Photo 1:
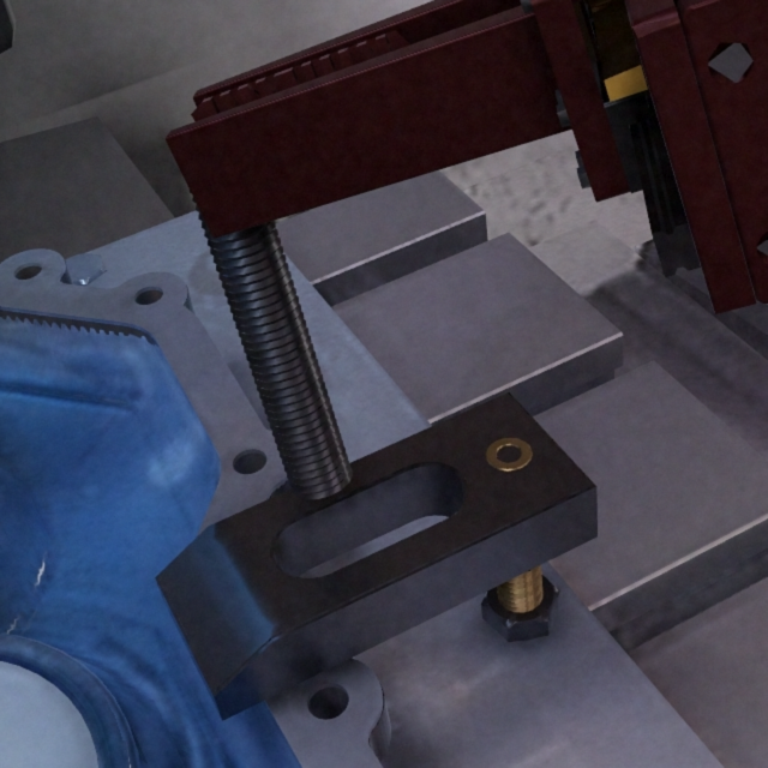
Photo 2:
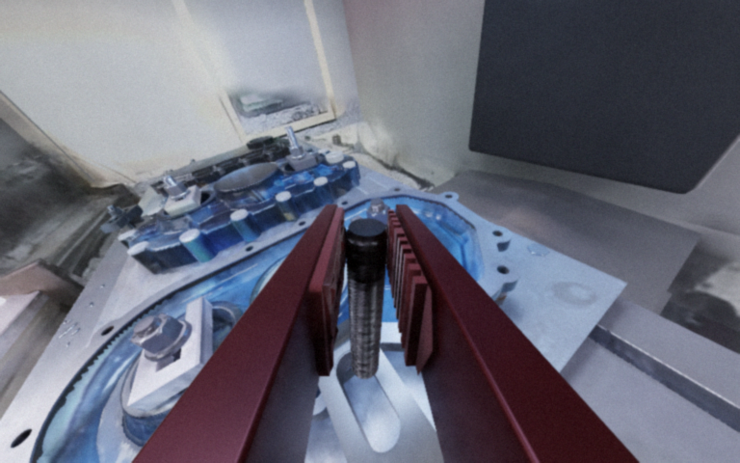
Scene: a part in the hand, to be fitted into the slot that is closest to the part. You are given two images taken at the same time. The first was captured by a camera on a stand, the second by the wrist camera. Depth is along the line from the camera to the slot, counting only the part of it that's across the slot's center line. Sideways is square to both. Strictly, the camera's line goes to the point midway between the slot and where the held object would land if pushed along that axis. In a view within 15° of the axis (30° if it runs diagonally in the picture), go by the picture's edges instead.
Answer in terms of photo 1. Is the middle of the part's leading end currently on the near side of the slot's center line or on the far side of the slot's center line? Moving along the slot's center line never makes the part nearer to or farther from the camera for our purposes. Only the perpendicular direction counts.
far side
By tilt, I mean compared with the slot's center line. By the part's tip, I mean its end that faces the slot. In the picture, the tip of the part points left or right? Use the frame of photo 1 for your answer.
right
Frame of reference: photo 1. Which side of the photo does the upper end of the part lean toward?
The left.
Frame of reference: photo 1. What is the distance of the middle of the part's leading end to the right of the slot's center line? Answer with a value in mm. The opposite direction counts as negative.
-9.7
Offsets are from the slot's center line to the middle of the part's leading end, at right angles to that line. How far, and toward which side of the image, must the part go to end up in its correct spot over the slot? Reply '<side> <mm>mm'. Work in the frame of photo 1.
right 9.7mm
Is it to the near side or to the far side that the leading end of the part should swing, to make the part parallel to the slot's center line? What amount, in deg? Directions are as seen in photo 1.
12° to the far side
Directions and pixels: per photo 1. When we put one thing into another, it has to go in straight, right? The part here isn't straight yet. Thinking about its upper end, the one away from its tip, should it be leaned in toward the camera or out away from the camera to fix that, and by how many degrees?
In toward the camera, 12 degrees.
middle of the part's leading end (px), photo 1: [321, 480]
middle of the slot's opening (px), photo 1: [372, 517]
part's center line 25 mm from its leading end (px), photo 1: [292, 390]
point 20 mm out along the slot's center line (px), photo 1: [360, 458]
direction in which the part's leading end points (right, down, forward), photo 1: [0.24, 0.84, 0.49]
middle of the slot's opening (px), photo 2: [365, 394]
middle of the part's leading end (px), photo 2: [364, 364]
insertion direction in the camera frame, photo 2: [0.17, 0.77, 0.61]
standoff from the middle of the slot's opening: 11.2 mm
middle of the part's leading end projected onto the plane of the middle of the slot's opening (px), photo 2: [368, 371]
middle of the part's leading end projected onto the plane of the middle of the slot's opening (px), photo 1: [329, 512]
